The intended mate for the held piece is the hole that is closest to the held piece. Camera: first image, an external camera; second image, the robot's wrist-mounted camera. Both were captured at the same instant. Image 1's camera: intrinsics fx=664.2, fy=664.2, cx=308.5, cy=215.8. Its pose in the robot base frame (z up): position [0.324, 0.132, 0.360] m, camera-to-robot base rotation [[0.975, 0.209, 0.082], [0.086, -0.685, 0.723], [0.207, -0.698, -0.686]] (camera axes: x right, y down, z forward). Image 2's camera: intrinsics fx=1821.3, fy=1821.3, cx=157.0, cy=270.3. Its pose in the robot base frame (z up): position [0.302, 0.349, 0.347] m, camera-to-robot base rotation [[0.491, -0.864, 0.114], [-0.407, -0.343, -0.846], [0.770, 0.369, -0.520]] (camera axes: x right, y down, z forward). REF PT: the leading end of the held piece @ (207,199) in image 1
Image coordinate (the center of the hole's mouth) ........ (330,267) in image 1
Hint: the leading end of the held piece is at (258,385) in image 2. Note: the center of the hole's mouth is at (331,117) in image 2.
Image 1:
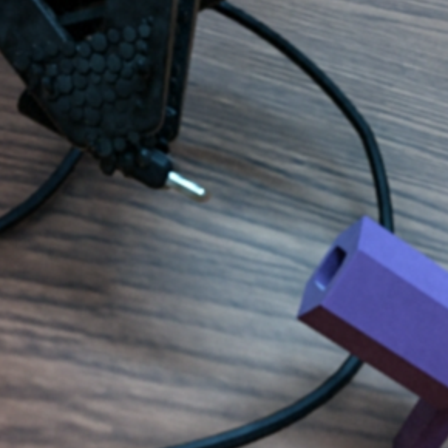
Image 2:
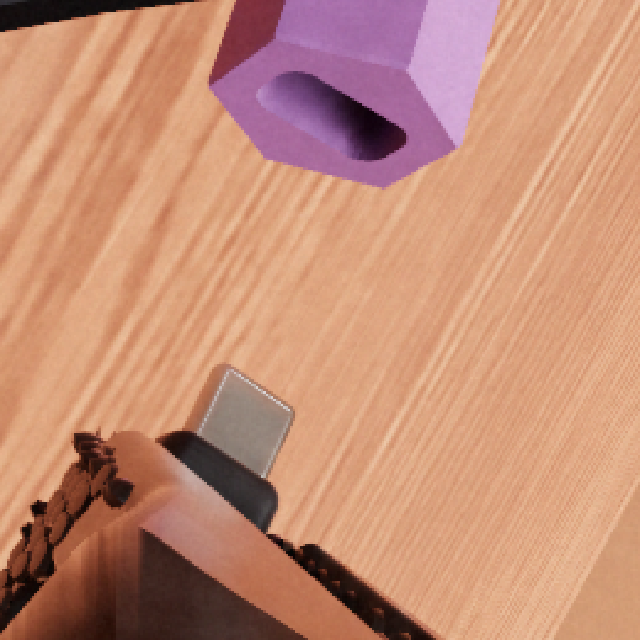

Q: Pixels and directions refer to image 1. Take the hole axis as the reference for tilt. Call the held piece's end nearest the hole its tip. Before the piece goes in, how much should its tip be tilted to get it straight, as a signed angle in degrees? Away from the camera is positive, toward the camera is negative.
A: +7°
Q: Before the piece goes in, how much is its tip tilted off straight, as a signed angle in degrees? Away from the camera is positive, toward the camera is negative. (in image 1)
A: -7°
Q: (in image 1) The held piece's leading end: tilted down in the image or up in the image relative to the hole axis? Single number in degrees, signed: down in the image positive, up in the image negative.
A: -4
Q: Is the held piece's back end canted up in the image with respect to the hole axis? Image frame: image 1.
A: No
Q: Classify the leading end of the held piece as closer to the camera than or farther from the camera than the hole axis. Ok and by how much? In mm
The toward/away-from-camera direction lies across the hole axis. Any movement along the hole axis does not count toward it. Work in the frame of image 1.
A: Closer, 1.3 mm
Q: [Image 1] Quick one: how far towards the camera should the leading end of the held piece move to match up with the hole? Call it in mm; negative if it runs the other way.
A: -1.3
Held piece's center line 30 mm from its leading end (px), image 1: (56,114)
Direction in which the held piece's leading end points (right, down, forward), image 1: [0.87, 0.49, 0.04]
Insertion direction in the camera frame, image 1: [0.82, 0.55, 0.16]
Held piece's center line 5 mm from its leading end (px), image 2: (233,436)
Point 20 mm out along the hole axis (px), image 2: (271,316)
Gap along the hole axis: 25.3 mm
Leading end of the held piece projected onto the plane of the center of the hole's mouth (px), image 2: (334,131)
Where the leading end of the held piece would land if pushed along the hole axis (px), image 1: (326,276)
